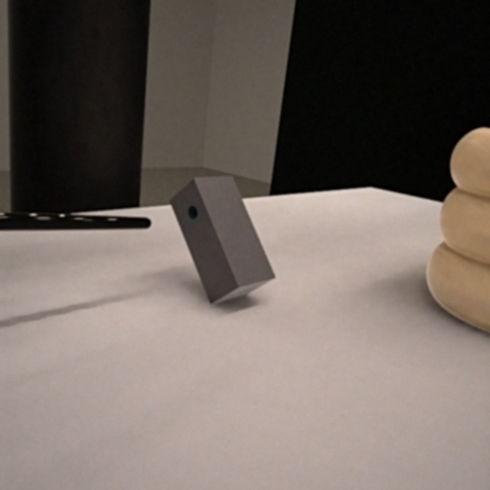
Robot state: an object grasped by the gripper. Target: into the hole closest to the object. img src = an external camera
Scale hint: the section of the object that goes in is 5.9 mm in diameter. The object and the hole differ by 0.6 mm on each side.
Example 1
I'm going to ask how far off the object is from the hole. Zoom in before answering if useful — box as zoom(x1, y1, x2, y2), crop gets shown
zoom(100, 150, 250, 300)
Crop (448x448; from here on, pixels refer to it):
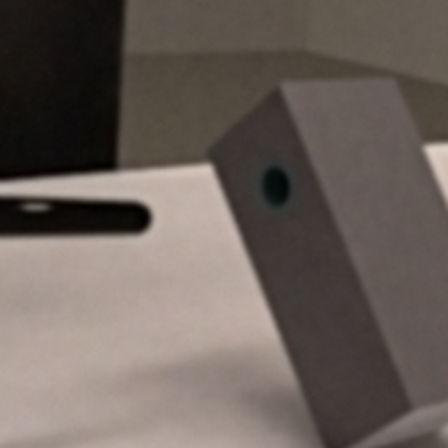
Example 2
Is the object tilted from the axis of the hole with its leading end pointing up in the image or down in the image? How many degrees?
Down, 6°
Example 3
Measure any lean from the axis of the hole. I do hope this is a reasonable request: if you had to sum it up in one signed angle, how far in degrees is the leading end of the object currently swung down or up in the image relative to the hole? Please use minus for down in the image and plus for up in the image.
-6°
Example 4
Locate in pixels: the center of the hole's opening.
[275, 187]
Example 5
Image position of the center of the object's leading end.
[149, 218]
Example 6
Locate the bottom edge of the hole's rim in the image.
[278, 208]
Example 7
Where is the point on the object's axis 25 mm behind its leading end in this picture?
[7, 216]
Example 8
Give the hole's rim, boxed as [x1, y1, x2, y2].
[262, 166, 289, 208]
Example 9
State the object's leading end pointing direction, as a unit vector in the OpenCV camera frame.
[0.67, -0.02, 0.75]
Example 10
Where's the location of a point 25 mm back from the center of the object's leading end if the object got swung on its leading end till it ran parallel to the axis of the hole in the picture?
[5, 234]
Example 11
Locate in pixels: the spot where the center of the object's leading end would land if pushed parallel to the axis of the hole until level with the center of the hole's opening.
[284, 203]
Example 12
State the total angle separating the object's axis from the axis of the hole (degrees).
6°
